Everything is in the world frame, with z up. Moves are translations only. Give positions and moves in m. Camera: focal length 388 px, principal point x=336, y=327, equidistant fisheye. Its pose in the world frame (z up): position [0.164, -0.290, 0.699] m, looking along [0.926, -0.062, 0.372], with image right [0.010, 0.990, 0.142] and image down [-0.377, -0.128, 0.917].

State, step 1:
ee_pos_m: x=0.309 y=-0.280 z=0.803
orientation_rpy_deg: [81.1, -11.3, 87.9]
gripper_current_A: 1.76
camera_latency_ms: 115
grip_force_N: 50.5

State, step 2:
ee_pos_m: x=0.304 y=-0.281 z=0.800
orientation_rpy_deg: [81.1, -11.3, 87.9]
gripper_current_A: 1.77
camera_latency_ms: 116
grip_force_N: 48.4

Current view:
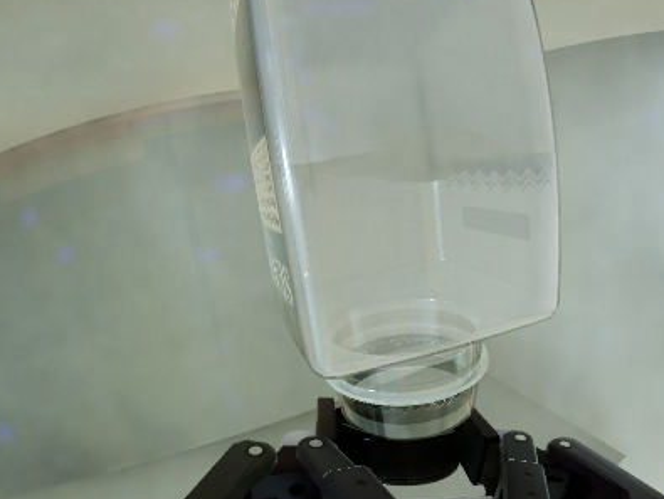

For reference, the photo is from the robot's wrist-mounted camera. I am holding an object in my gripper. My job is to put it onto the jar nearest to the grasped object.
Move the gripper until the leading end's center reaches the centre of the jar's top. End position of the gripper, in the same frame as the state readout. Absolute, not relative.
x=0.290 y=-0.278 z=0.782
